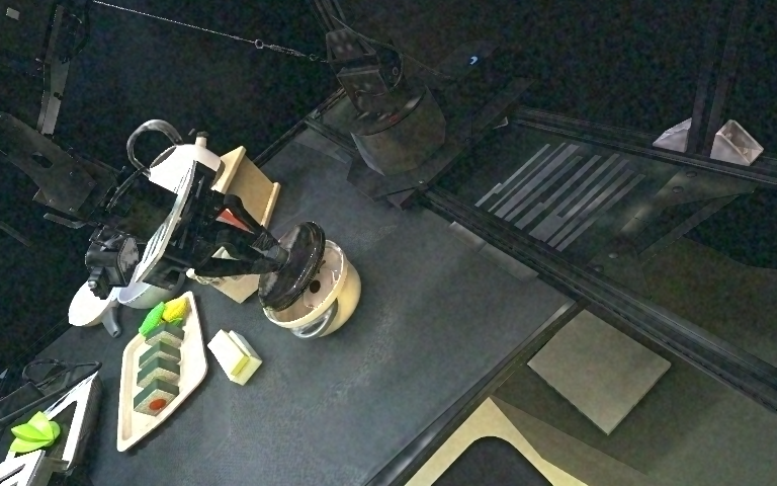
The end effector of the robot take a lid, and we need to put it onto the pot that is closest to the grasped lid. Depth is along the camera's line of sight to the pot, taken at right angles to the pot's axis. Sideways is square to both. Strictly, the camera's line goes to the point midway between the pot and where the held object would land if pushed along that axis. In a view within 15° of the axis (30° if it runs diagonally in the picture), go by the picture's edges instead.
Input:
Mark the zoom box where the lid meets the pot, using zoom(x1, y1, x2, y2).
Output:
zoom(220, 210, 380, 370)
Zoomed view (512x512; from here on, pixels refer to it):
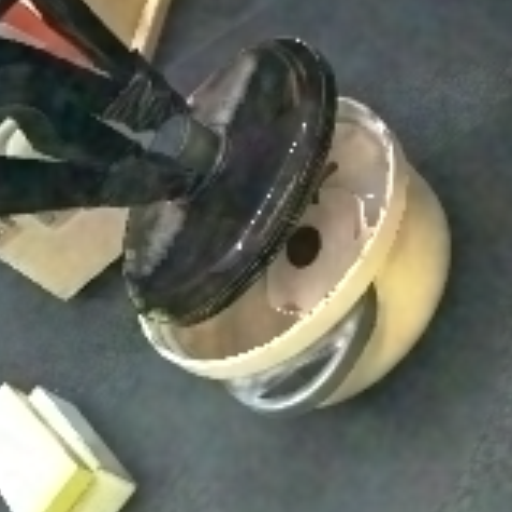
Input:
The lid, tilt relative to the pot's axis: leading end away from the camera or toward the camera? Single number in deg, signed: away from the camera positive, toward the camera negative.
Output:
-7
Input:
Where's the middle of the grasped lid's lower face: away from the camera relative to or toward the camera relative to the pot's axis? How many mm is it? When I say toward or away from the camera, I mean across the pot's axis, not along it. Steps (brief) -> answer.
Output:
Leading end at [234, 179], pot at [261, 220]
Gap along the axis ≈ 14.8 mm
Pushed straight on, it lands at [258, 200]
Its miss has a component of 15.7 px away from the camera
Scale that way ≈ 1.58 px/mm
Offset = 15.7 / 1.58 = 9.9 mm
So: away, 9.9 mm
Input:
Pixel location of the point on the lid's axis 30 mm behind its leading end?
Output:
[165, 144]
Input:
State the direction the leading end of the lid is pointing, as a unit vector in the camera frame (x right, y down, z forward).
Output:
[0.65, 0.46, 0.61]
